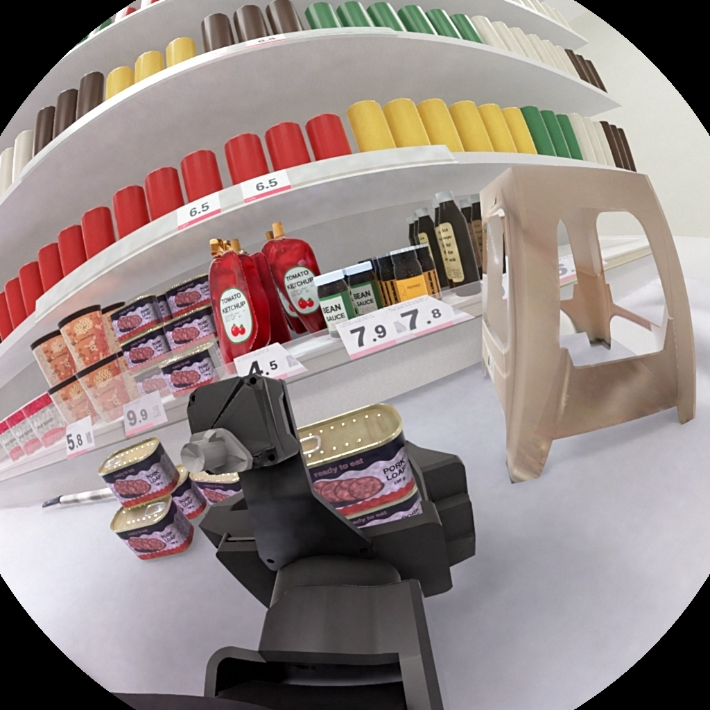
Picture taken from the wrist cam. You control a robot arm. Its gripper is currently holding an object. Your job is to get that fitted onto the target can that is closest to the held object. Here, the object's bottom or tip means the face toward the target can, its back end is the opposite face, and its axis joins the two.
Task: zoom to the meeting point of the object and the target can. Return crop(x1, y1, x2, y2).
crop(260, 410, 450, 600)
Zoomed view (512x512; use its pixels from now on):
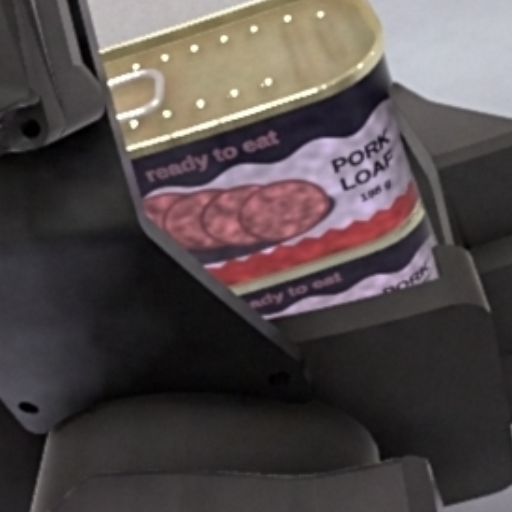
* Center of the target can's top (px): (265, 210)
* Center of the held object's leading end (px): (261, 222)

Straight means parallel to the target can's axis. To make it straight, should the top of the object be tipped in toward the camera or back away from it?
It should be tipped 2 degrees in toward the camera.

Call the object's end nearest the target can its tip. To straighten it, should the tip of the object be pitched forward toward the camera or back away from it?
The tip should be pitched back away from the camera.
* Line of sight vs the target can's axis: 48°

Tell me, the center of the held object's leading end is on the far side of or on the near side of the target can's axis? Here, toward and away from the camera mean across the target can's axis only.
Near side

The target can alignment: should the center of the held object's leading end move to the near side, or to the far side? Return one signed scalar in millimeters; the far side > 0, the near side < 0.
6
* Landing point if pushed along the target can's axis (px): (263, 226)
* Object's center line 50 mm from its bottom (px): (206, 94)
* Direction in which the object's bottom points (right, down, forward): [0.30, 0.92, 0.26]
